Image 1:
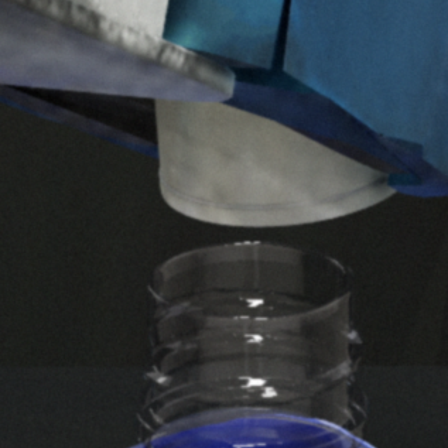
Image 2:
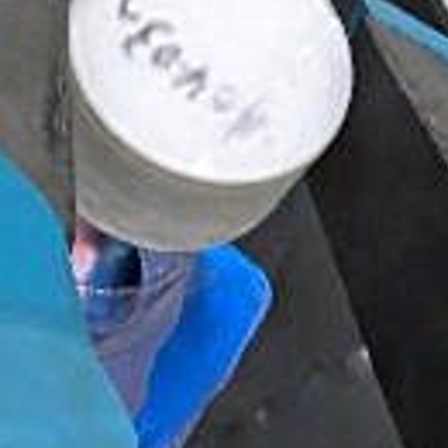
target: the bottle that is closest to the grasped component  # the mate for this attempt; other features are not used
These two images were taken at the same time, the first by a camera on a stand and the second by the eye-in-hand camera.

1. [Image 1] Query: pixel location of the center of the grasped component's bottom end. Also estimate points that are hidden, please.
(287, 176)
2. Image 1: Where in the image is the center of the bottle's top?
(250, 277)
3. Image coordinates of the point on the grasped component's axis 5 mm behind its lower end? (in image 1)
(284, 147)
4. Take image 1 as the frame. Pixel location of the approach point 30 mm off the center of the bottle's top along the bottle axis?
(248, 101)
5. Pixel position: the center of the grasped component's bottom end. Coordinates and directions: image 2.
(167, 118)
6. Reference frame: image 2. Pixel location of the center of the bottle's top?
(109, 193)
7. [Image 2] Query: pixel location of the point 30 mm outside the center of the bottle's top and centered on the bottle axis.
(175, 105)
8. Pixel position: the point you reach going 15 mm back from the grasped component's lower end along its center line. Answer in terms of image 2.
(196, 72)
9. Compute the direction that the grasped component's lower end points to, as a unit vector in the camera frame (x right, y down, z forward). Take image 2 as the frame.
[-0.28, 0.47, 0.84]
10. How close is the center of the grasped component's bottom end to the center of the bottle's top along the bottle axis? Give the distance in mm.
16 mm
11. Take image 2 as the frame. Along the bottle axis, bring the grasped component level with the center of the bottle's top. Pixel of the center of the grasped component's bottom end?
(134, 161)
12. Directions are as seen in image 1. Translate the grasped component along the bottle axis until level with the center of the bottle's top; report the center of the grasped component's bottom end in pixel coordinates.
(287, 267)
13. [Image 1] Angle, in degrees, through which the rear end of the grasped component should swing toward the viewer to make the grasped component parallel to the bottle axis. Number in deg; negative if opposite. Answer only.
-1
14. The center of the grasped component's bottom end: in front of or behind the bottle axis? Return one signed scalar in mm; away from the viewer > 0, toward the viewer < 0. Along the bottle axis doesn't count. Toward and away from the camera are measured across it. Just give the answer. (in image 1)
4
